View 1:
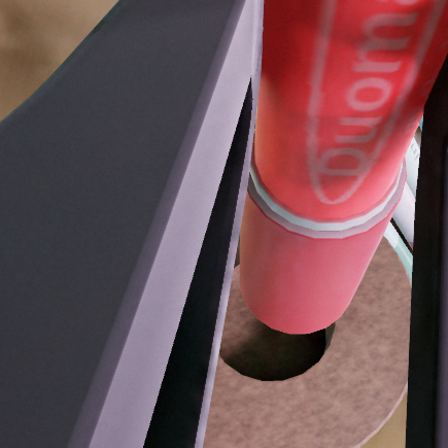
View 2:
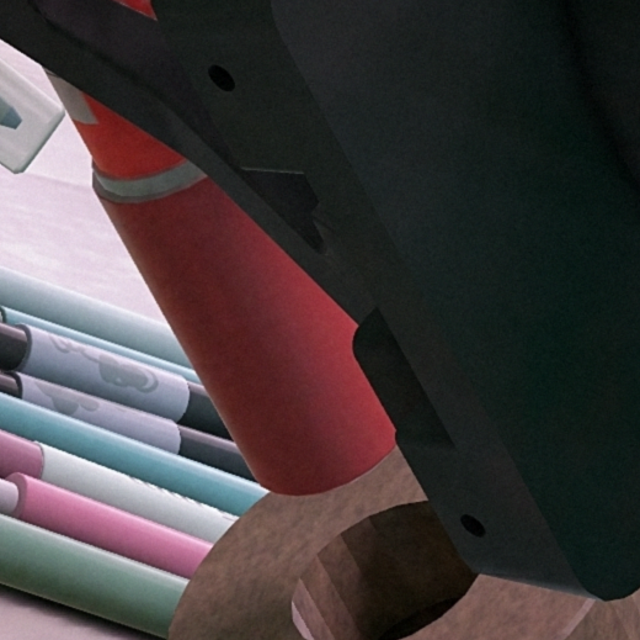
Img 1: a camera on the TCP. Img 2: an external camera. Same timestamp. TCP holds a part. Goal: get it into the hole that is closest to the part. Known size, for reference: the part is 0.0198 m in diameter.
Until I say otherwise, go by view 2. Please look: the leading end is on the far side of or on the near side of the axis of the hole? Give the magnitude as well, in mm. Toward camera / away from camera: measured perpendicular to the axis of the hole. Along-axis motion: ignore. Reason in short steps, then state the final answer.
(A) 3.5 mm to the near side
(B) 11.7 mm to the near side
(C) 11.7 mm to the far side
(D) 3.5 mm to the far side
View 2: leading end at (334, 442), hole at (389, 574)
View 1: leading end at (296, 279), hole at (271, 316)
Let g be the gap along the axis, d the offset away from view 2's camera, and s the offset to the right in view 2
s ≈ 1.7 mm
In view 2 it looks 16.2 mm out along the axis: 0.81 g + 0.58 d = 16.2
In view 1 it looks 7.0 mm out along the axis: 0.28 g + 0.83 d - 0.48 s = 7.0
Solving: g = 17.5 mm, d = 3.5 mm
Answer: D
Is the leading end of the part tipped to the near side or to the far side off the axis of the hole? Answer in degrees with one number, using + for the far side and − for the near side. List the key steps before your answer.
Leading end at (334, 442)
30 mm back along its center line: (226, 241)
If it were straight, that would be at (224, 240)
The difference has a component of 1.1 px to the near side
At about 4.48 px/mm, that's 1.1 / 4.48 = 0.2 mm
Its tail end leans asin(0.2 / 30) = 0° that way
Answer: 0
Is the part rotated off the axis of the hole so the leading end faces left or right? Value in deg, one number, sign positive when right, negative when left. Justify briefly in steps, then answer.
Leading end at (334, 442)
30 mm back along its center line: (226, 241)
If it were straight, that would be at (224, 240)
The difference has a component of 1.0 px right
At about 9.13 px/mm, that's 1.0 / 9.13 = 0.1 mm
Its tail end leans asin(0.1 / 30) = 0° that way
Answer: 0
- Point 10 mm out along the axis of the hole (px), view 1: (273, 301)
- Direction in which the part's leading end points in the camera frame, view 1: [-0.08, 0.39, 0.92]
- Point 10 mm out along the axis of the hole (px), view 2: (354, 511)
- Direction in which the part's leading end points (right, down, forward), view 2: [0.40, 0.74, 0.54]
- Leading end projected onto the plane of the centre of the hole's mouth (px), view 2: (393, 551)
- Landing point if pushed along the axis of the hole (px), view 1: (290, 308)
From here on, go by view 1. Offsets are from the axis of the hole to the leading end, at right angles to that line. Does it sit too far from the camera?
Yes.
